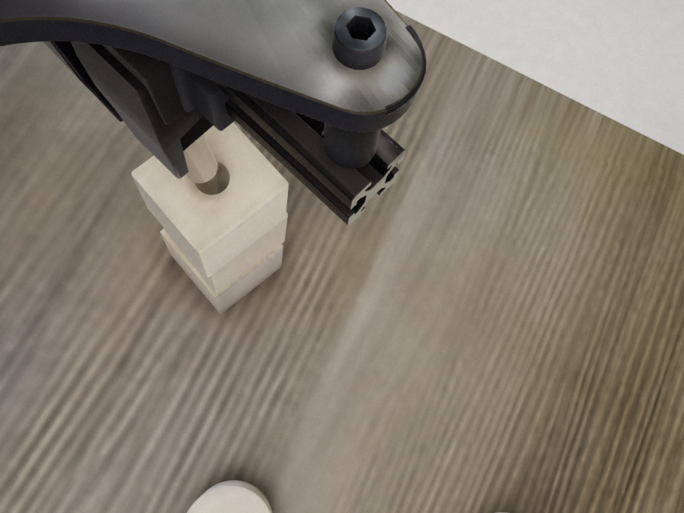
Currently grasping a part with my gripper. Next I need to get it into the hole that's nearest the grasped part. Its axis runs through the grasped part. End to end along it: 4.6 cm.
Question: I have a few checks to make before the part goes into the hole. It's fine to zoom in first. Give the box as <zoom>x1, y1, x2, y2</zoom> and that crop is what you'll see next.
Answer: <zoom>160, 120, 260, 220</zoom>
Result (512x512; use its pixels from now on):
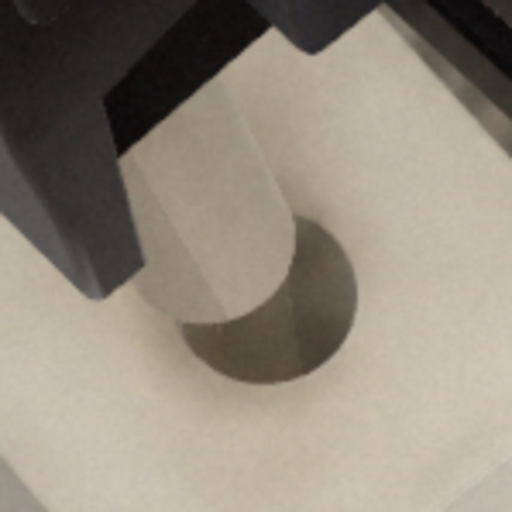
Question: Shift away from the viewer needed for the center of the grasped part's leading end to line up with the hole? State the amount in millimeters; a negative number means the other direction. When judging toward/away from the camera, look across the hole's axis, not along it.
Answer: -1
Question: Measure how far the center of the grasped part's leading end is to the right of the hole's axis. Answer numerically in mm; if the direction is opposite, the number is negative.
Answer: -2
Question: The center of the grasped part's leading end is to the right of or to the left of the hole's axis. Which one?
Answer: left
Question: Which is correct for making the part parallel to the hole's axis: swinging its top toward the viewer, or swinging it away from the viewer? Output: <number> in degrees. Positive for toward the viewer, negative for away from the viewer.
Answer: -1
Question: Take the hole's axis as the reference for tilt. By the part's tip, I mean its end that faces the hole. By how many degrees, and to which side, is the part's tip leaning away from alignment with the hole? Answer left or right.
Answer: 7 degrees, right
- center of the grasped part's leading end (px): [210, 245]
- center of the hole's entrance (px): [266, 295]
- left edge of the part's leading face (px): [125, 264]
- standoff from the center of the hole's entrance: 4 mm
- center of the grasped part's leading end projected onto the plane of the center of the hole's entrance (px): [218, 280]
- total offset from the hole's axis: 3 mm
